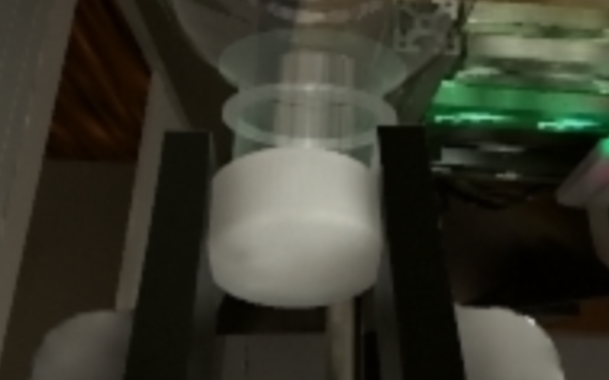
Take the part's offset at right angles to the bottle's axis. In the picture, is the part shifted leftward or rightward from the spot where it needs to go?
It's shifted leftward.
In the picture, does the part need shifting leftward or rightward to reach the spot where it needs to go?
It needs shifting rightward.
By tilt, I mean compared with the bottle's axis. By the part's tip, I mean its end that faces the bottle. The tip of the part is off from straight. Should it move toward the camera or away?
toward
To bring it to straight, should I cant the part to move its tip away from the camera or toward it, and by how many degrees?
Tip toward the camera, 21.0°
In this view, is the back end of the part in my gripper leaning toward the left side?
No
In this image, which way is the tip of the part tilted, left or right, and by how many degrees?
Left, 3.1 degrees
